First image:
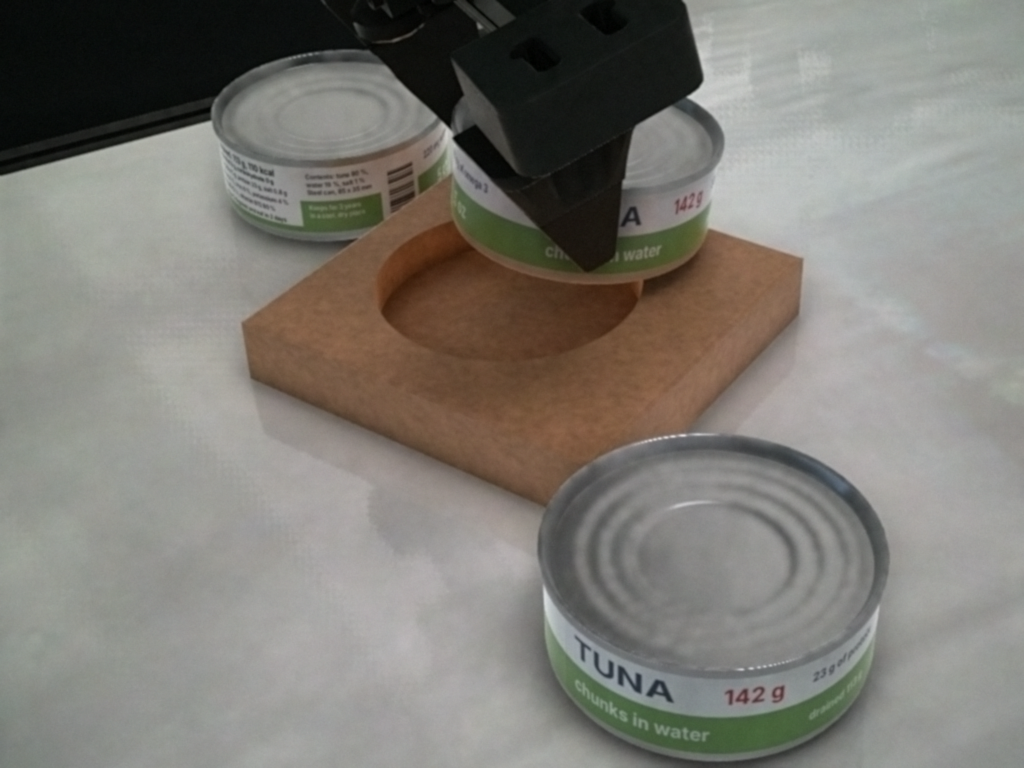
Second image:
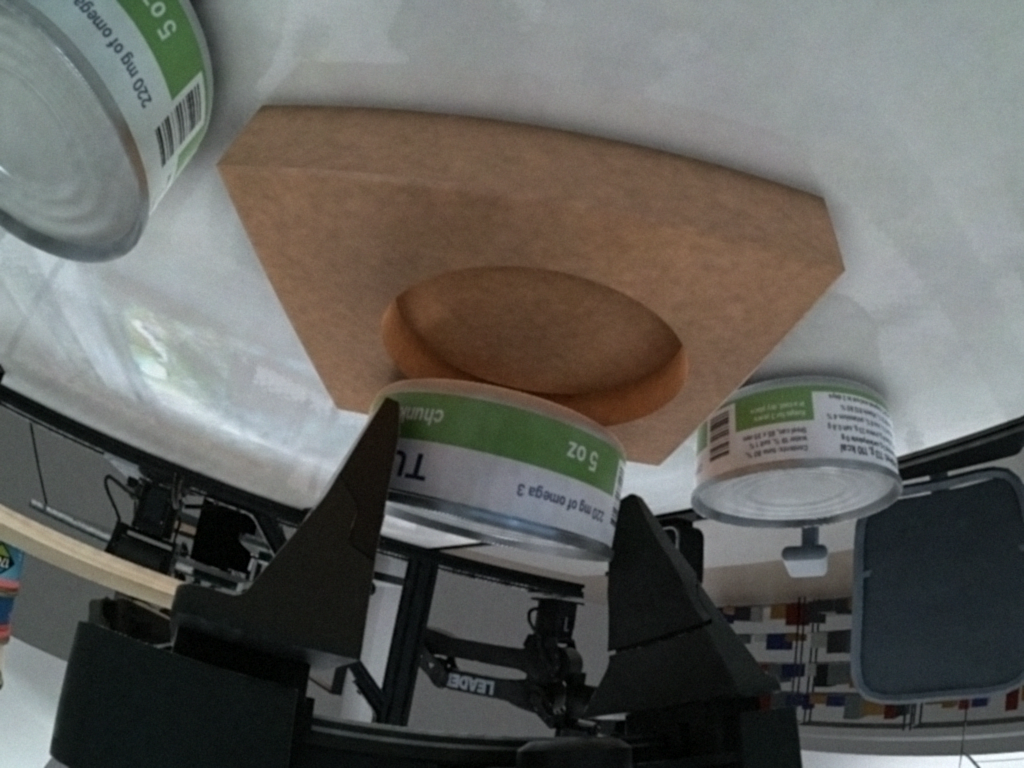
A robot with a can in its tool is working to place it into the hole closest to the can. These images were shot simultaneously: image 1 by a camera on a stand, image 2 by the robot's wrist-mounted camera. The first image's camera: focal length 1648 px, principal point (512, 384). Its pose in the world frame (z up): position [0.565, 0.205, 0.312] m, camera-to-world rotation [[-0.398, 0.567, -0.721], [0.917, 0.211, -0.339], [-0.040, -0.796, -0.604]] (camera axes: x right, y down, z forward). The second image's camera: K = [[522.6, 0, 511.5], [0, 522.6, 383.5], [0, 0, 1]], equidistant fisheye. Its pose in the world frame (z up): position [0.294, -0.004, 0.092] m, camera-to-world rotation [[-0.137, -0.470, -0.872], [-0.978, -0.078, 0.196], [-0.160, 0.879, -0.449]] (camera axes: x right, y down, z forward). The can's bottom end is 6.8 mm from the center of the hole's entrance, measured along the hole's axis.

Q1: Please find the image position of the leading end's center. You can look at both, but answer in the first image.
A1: (578, 223)
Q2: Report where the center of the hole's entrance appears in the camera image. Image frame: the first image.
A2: (508, 281)
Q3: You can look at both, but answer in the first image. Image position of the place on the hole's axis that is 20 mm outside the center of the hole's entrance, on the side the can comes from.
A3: (505, 227)
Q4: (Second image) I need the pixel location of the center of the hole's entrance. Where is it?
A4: (531, 367)
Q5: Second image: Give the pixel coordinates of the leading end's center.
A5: (500, 427)
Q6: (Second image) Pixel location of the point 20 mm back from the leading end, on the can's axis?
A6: (486, 487)
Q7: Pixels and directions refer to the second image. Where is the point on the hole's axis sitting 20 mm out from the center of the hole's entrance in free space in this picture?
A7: (520, 434)
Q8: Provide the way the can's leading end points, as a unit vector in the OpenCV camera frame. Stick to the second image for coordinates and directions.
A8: [0.22, -0.91, 0.35]
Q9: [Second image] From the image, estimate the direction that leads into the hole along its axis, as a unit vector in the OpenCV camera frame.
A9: [0.16, -0.88, 0.45]
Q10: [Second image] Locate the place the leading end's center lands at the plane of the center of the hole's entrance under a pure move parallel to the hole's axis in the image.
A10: (504, 409)
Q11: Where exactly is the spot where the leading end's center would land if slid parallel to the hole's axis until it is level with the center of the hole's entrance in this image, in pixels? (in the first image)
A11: (578, 241)
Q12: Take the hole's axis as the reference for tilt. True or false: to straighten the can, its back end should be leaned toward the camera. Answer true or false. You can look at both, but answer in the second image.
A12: true
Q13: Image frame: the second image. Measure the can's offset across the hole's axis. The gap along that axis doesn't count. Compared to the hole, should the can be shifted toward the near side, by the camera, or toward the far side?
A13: Toward the near side, 31.3 mm.
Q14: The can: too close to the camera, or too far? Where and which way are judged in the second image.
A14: Too far
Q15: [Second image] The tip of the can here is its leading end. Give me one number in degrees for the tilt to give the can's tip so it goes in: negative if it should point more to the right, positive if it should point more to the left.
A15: +3°
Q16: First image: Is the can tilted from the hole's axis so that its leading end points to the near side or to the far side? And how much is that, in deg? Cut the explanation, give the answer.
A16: 3° to the near side
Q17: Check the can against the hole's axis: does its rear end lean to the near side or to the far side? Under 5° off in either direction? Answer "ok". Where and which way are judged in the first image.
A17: ok
